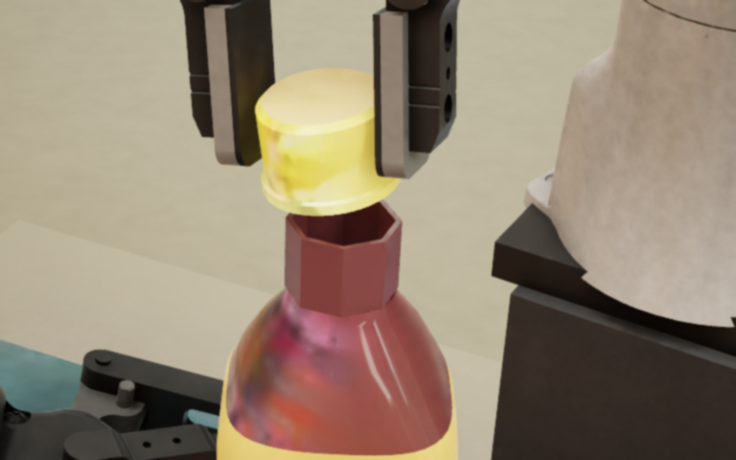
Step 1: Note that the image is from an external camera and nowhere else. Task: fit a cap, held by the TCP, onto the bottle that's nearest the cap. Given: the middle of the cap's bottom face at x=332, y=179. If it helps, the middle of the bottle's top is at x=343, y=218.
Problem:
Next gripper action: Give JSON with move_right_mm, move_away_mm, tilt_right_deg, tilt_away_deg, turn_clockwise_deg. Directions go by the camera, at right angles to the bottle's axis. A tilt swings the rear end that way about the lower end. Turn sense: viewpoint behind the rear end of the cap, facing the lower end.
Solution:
{"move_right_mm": 3.1, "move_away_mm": -0.9, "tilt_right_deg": 9, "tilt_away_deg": 3, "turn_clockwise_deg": 0}
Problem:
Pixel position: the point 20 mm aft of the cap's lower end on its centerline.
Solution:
x=321, y=105
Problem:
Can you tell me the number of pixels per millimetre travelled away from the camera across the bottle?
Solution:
2.1
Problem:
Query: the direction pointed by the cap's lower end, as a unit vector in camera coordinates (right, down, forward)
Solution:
[0.10, 0.83, 0.55]
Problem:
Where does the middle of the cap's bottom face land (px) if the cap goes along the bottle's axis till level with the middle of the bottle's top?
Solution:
x=330, y=216
